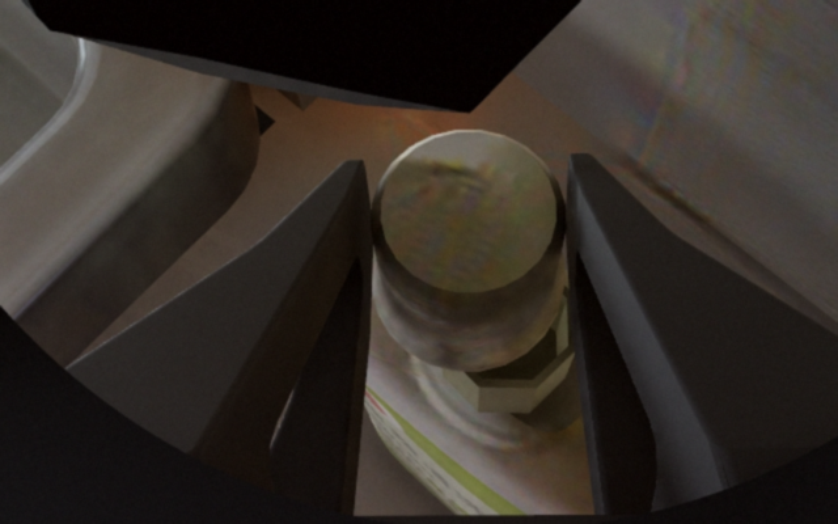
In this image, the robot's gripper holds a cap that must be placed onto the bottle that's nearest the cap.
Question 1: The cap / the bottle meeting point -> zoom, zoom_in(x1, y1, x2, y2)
zoom_in(250, 114, 660, 524)
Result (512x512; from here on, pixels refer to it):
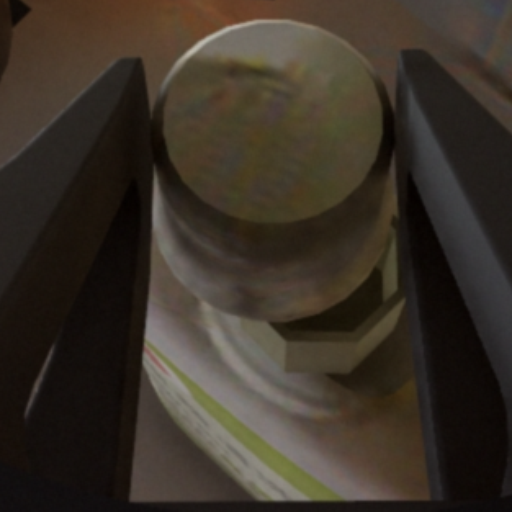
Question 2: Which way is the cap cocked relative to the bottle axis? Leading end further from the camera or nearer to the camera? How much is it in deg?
nearer, 1 deg
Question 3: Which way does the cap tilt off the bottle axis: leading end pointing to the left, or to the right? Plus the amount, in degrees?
left, 1 deg
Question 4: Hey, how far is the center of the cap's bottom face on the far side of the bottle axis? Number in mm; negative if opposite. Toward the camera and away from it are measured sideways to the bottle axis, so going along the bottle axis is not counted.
2.6
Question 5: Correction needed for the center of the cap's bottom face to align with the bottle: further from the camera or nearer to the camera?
nearer
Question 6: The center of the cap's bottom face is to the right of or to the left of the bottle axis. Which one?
left
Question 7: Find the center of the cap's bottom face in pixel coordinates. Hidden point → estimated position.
(270, 206)
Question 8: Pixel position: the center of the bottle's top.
(322, 258)
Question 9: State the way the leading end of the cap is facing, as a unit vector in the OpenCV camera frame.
[0.04, 0.36, 0.93]
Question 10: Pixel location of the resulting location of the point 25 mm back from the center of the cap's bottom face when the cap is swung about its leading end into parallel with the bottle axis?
(269, 128)
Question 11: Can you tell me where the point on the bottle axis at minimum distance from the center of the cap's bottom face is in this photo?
(325, 229)
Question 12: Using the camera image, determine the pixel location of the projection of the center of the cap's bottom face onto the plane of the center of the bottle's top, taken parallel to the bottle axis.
(271, 236)
